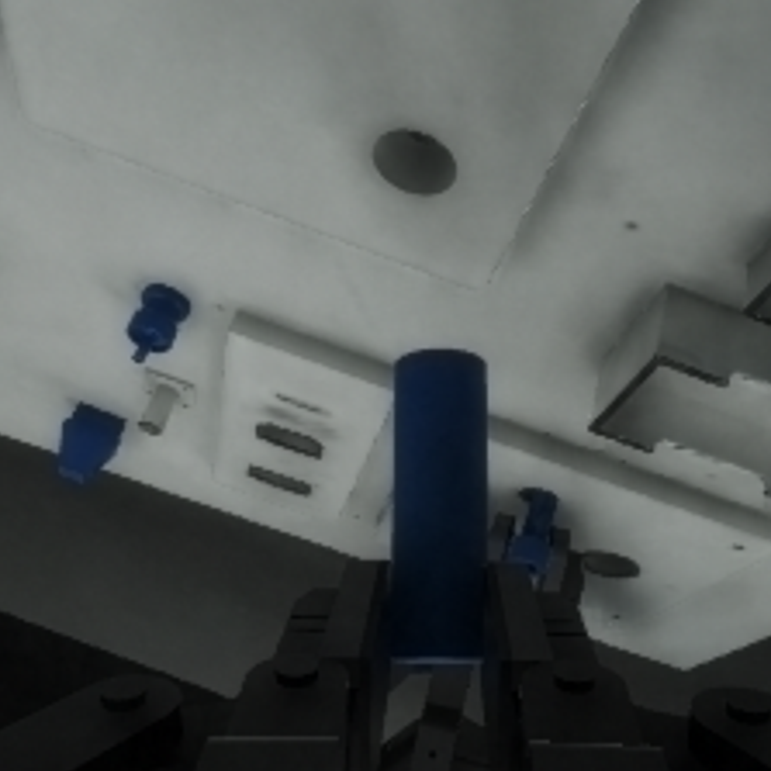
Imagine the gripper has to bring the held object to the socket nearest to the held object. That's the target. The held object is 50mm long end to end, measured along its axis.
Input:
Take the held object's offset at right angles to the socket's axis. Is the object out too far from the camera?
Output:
Yes
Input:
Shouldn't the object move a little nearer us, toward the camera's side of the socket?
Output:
Yes
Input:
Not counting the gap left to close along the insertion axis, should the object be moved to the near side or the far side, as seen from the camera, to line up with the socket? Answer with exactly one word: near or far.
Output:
near
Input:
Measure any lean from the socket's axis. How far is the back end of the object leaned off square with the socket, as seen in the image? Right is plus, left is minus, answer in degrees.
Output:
16°
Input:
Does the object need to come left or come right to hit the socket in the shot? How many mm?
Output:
Left, 16 mm
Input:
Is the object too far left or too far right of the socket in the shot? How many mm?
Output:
Right, 16 mm
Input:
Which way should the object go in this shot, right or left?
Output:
It should go left.
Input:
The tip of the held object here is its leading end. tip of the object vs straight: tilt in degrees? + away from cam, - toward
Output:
-11°
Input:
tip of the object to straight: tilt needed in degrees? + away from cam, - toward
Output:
+11°
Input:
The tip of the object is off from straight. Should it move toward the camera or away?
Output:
away
